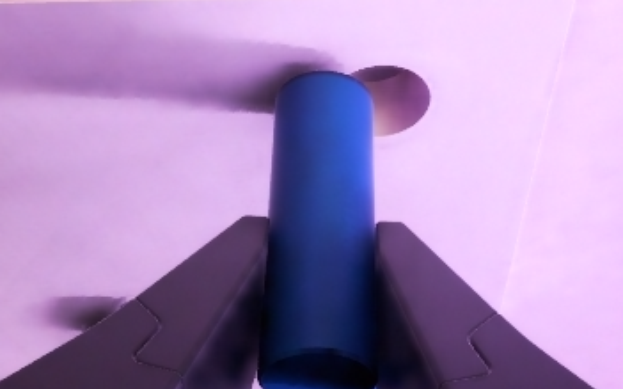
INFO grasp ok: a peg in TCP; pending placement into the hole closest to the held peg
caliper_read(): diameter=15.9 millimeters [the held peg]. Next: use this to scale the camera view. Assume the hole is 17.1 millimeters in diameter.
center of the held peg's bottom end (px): [324, 102]
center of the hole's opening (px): [379, 102]
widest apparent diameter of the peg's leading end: 97 px
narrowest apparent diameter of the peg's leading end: 66 px
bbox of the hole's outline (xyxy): [328, 66, 429, 137]
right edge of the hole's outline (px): [430, 97]
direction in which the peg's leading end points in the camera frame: [-0.01, -0.71, 0.71]
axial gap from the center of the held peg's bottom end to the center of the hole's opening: 0.0036 m
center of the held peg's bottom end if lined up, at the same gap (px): [381, 118]
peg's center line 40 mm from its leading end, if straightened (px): [342, 313]
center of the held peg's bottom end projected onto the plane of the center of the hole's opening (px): [322, 86]
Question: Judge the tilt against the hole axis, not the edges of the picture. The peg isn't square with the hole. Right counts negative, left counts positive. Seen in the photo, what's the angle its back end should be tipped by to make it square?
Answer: -5°
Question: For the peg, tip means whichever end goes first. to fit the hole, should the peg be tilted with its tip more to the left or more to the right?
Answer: left
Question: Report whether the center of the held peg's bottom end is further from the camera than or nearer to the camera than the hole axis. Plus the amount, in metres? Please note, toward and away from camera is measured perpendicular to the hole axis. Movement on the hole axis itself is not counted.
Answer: nearer, 0.0054 m
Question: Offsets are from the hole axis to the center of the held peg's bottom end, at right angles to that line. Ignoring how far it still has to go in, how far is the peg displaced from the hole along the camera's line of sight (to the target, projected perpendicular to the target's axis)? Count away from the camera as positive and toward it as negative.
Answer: -5.4 mm
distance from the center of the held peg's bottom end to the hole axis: 0.0105 m
